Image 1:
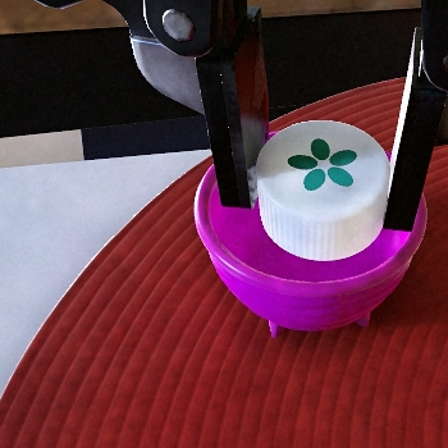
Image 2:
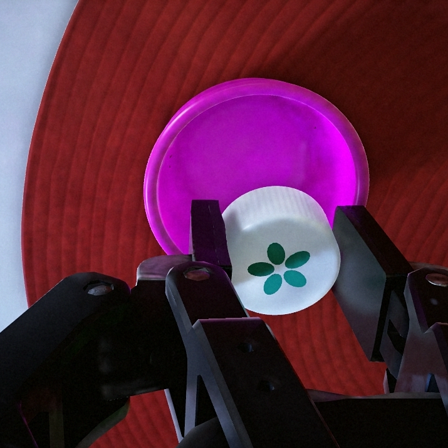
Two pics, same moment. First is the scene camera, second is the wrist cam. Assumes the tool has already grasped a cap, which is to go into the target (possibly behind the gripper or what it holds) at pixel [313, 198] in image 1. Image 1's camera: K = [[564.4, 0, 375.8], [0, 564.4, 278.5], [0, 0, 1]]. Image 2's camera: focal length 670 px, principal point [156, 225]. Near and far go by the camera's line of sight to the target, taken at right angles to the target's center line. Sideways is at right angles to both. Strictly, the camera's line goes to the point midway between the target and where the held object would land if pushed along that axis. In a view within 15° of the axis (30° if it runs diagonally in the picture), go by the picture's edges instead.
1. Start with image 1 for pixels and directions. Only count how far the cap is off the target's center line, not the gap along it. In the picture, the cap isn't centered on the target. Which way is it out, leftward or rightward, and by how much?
Rightward, 3 mm
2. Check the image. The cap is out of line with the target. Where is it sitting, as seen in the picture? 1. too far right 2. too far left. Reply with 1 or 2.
1
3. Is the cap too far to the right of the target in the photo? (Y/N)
Y
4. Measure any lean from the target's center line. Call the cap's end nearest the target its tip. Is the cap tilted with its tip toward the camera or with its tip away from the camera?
It's tilted 6° with its tip away from the camera.
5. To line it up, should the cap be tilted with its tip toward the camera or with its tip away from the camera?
Tilt it 6° with its tip toward the camera.
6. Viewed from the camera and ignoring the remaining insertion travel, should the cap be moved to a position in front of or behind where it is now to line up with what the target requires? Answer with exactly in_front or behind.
behind
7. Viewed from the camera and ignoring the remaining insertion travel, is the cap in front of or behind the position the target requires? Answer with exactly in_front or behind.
in_front
